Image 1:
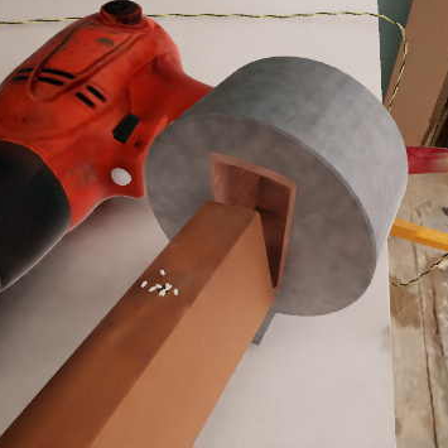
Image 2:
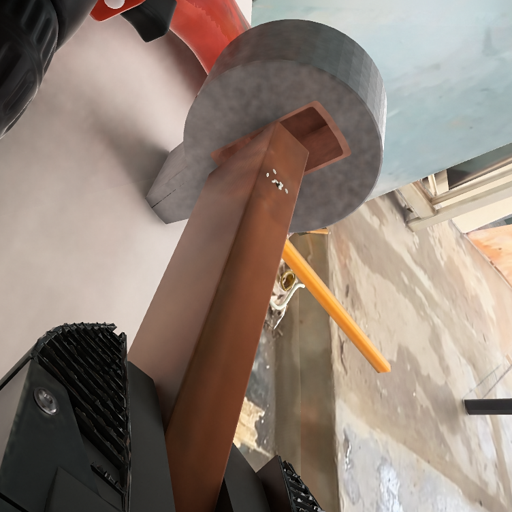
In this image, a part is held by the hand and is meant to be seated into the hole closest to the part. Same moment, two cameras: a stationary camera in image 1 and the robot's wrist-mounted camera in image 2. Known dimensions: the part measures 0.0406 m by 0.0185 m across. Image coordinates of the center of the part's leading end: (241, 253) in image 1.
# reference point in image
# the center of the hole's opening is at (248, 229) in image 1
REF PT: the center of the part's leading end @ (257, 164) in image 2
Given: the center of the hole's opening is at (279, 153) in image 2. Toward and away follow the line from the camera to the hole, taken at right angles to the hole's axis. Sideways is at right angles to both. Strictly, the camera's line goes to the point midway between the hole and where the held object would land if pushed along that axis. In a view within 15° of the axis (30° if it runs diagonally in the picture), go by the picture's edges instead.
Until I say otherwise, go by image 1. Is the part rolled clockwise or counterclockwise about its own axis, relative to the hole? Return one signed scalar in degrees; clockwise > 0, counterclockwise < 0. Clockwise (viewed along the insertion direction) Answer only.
-12
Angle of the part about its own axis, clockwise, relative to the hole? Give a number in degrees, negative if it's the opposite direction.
-12
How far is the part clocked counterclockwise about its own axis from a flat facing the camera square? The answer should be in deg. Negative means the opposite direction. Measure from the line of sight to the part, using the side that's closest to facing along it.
32
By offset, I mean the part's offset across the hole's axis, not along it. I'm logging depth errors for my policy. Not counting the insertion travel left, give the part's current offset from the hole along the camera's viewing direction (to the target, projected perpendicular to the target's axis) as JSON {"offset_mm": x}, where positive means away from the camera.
{"offset_mm": 9.3}
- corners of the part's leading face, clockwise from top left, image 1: (204, 199), (259, 211), (274, 301), (228, 286)
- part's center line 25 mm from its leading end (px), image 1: (200, 314)
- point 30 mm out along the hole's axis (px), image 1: (195, 302)
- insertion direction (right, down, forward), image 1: [0.45, -0.58, 0.68]
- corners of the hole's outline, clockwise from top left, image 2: (216, 153), (314, 104), (346, 153), (248, 197)
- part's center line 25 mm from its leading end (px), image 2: (244, 200)
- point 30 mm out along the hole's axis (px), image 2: (266, 196)
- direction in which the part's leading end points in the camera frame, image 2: [0.25, -0.57, 0.79]
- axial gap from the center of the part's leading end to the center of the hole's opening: 2.0 mm
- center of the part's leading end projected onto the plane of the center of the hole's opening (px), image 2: (258, 161)
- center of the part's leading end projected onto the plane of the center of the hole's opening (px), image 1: (244, 249)
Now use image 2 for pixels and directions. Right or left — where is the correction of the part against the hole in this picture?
Right
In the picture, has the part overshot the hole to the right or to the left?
It has overshot to the left.
